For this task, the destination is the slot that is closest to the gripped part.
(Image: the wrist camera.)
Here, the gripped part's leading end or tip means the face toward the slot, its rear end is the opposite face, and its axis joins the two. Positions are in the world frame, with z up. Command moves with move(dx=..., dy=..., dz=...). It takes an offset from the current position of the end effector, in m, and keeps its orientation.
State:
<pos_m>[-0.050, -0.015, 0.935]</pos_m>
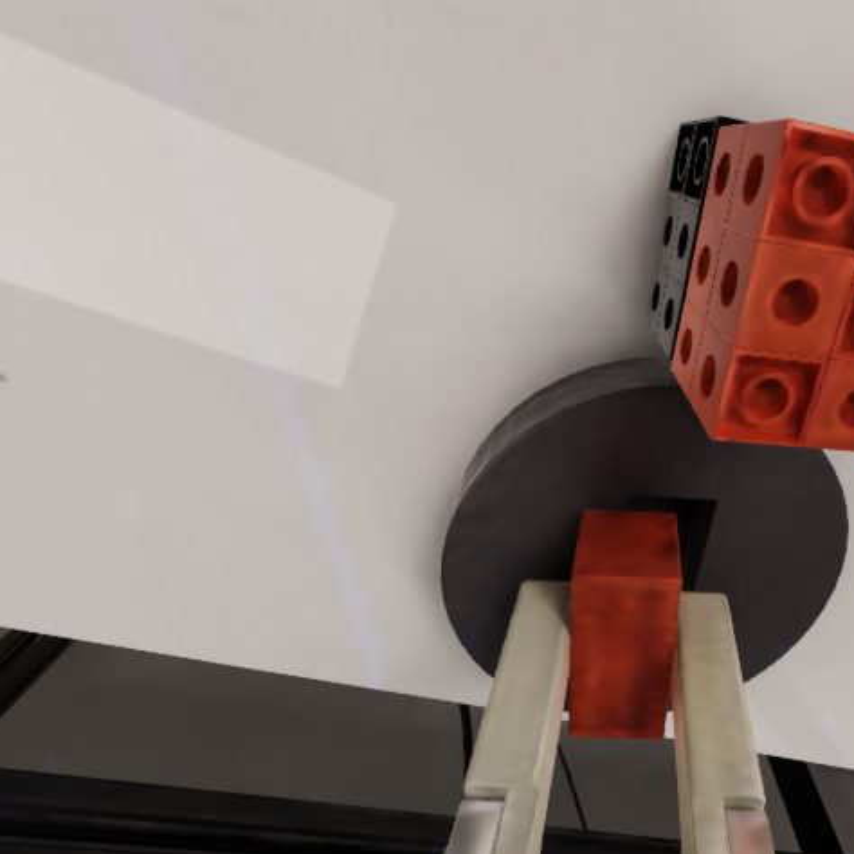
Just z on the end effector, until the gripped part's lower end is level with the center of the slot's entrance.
move(dx=0.000, dy=0.000, dz=-0.006)
